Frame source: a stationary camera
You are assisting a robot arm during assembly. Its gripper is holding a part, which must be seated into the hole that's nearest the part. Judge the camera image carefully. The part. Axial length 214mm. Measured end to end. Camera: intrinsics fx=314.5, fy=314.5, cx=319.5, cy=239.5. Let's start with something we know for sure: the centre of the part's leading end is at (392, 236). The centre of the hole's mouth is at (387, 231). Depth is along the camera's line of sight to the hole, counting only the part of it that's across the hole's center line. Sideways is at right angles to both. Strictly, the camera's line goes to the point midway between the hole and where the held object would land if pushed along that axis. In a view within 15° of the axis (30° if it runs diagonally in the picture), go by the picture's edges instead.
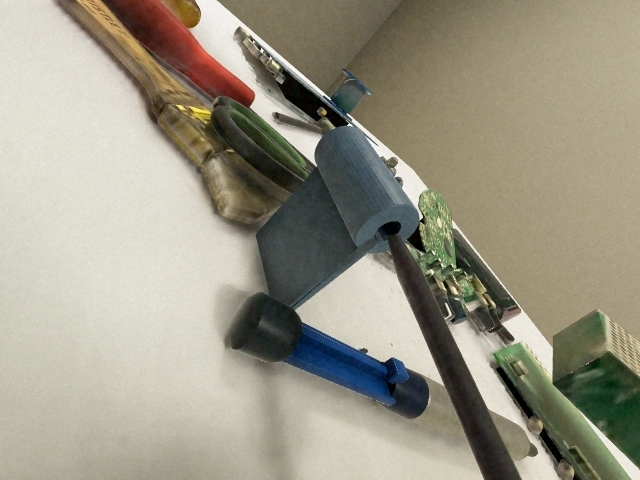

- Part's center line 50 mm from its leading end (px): (480, 447)
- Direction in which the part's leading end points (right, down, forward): [-0.18, -0.78, 0.60]
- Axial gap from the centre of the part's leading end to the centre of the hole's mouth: 0.2 cm
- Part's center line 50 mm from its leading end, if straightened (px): (512, 437)
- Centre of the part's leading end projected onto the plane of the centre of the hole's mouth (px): (389, 230)
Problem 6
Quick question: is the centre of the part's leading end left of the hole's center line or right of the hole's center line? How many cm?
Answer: 0.0 cm
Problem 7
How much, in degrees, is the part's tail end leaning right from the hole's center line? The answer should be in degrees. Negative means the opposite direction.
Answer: -7
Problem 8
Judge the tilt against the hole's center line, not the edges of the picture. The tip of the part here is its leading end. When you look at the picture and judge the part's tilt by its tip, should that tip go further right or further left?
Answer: The tip should go further left.
